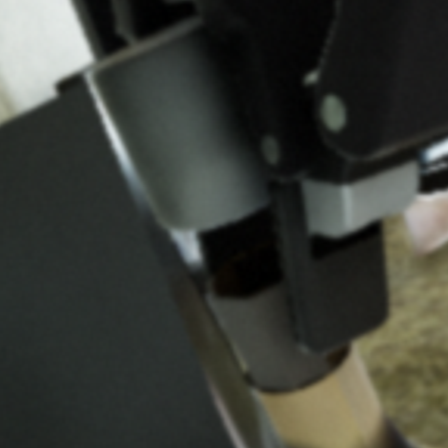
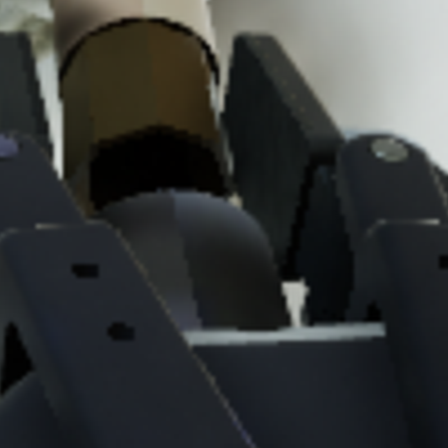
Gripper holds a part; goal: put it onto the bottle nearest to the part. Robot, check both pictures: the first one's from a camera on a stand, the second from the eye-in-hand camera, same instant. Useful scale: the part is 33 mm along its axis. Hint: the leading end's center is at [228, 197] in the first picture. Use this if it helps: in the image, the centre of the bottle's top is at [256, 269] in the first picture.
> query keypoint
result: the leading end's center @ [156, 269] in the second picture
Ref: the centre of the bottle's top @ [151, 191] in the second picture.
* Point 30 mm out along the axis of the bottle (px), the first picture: [197, 143]
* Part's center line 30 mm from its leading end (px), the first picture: [170, 51]
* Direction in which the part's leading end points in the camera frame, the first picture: [0.37, 0.78, 0.51]
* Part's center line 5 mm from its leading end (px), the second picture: [162, 296]
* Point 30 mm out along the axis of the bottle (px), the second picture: [168, 351]
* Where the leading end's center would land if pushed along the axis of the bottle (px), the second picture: [147, 183]
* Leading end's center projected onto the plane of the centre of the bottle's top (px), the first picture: [259, 265]
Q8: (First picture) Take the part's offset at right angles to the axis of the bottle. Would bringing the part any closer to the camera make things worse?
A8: No
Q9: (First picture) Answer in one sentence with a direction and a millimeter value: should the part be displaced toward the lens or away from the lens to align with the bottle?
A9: It should be displaced 1 mm toward the lens.
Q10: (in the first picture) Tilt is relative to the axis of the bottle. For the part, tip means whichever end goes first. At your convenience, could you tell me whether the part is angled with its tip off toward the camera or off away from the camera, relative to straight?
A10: Away
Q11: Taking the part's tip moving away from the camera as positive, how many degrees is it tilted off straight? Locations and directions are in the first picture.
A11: 2.6°
